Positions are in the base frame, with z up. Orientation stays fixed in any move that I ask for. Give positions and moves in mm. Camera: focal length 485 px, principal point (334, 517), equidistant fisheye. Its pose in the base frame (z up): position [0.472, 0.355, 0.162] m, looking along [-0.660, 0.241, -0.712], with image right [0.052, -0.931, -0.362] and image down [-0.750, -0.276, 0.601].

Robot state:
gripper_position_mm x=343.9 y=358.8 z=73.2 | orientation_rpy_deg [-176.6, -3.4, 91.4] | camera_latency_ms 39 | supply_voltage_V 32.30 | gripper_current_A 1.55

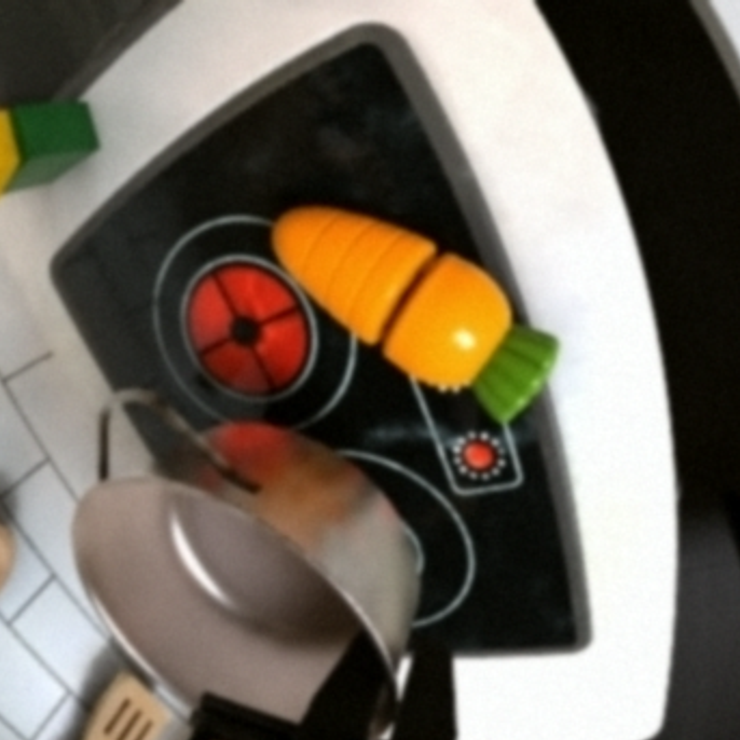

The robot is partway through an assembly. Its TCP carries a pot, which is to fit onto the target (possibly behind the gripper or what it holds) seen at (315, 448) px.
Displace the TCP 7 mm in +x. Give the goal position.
x=350.9 y=358.8 z=73.2

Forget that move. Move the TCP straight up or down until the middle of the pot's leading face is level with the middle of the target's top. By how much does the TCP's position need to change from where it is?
x=0.0 y=0.0 z=-40.2
